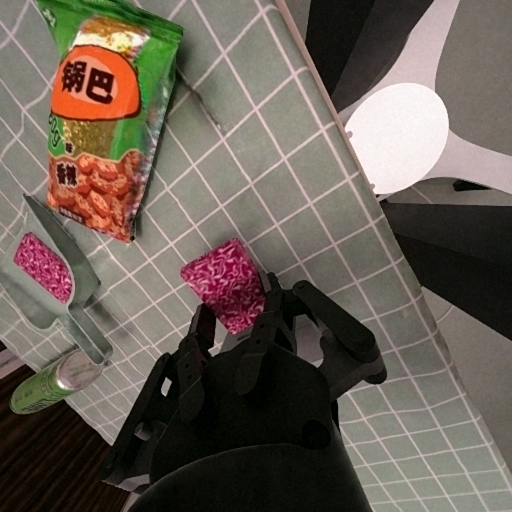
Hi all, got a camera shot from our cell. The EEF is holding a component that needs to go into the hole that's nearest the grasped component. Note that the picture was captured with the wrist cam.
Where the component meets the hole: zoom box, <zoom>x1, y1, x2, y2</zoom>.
<zoom>170, 220, 310, 360</zoom>
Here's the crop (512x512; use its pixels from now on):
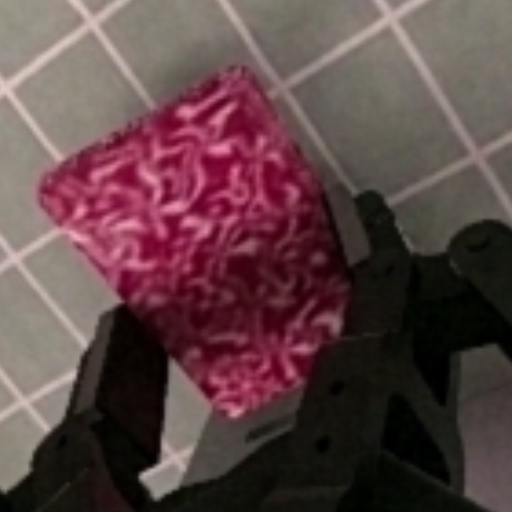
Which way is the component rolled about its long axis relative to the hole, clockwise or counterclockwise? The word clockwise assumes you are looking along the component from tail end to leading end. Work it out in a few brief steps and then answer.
Across its leading end, its midline runs from (231, 415) to (398, 327)
Matched to the hole, that would run from (233, 400) to (401, 340)
So it's rolled about 12° counterclockwise
Final answer: Counterclockwise
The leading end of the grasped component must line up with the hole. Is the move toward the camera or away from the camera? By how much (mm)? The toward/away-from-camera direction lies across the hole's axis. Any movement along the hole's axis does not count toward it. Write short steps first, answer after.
Leading end at (314, 371), hole at (332, 400)
Gap along the axis ≈ 7.3 mm
Pushed straight in, it lands at (327, 391)
Its miss has a component of 10.4 px away from the camera
Scale that way ≈ 1.81 px/mm
Offset = 10.4 / 1.81 = 5.7 mm
Final answer: 5.7 mm toward
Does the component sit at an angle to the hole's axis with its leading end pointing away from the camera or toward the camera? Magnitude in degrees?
12 degrees away
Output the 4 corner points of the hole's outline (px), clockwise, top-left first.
(248, 431), (428, 353), (428, 366), (244, 444)
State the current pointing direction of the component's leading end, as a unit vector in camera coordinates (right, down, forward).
[0.48, 0.79, 0.38]
